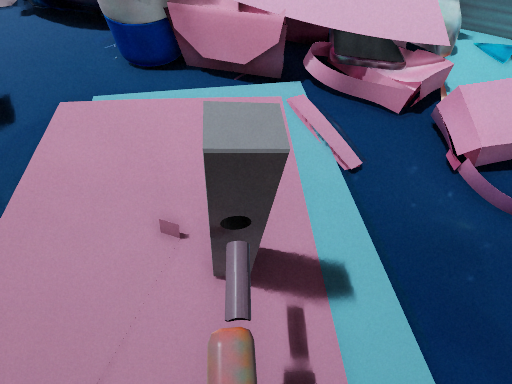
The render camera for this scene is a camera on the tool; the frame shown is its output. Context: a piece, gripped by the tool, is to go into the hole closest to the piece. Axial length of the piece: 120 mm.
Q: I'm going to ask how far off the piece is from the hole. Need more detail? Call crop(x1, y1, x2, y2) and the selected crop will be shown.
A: crop(170, 210, 310, 350)
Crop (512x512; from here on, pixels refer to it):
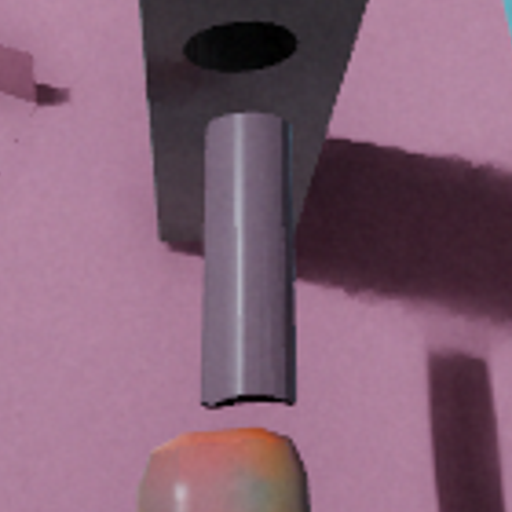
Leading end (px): (248, 126)
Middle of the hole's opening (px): (241, 48)
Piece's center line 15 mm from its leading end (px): (254, 275)
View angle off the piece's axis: 69 degrees
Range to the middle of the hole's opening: 10.1 cm
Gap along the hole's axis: 7.9 mm
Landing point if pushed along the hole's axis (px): (244, 58)
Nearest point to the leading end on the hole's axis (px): (245, 117)
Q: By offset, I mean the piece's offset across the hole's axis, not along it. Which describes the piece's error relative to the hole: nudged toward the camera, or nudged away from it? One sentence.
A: It's nudged away from the camera.
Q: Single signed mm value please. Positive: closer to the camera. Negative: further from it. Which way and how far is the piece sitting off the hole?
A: -2.6
